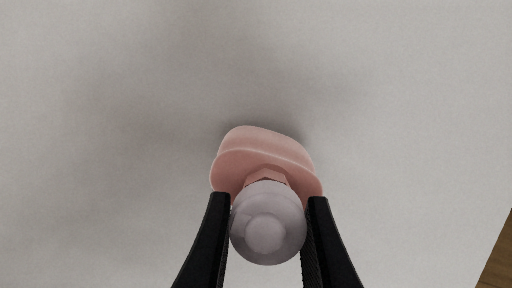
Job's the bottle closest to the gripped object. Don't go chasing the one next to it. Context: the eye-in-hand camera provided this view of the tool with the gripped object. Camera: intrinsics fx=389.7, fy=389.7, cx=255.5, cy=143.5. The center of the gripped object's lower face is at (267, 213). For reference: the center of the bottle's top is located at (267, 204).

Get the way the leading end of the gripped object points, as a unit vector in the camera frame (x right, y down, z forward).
[0.02, -0.22, 0.98]
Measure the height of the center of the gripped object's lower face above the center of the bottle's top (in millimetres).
1 mm
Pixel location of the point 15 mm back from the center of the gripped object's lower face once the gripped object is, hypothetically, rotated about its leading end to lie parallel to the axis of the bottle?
(267, 229)
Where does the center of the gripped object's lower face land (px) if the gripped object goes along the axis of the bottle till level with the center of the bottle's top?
(267, 212)
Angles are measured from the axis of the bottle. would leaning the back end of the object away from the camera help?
no
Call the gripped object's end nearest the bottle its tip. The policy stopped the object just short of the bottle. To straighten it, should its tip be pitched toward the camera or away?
Its tip should be pitched away from the camera.
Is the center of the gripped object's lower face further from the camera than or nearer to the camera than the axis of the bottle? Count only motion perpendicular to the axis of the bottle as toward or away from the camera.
Further
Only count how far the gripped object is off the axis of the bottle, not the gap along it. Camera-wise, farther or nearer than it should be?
Farther
